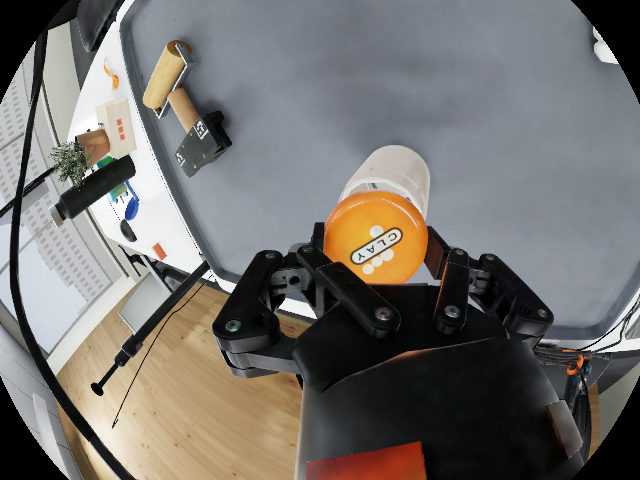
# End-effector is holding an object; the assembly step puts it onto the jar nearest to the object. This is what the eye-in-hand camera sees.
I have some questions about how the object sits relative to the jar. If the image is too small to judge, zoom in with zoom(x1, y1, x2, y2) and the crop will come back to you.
zoom(300, 140, 500, 340)
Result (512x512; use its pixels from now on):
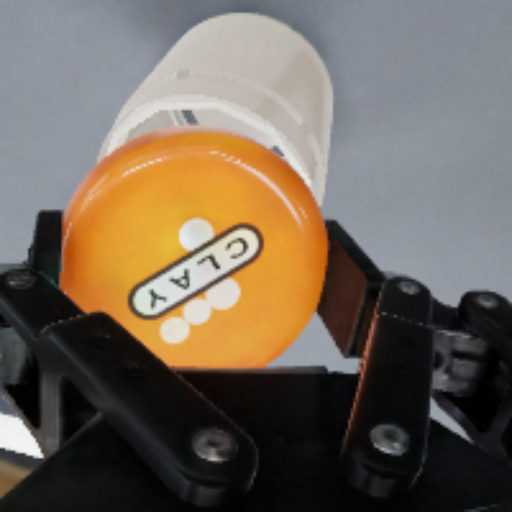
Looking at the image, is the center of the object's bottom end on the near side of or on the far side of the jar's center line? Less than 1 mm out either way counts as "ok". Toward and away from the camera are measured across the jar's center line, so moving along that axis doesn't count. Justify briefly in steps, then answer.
Leading end at x=190, y=256, jar at x=202, y=203
Gap along the axis ≈ 18.9 mm
Pushed straight on, it lands at x=206, y=218
Its miss has a component of 12.5 px to the far side
Scale that way ≈ 2.77 px/mm
Offset = 12.5 / 2.77 = 4.5 mm
Answer: Far side
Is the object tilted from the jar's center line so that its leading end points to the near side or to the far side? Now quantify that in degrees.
Far side, 24 degrees
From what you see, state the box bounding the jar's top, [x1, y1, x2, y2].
[99, 100, 310, 289]
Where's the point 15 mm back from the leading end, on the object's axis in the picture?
x=200, y=277
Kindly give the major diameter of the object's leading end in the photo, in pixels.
261 px
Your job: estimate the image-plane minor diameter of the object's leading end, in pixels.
240 px
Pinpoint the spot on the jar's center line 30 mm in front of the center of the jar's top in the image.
x=174, y=264
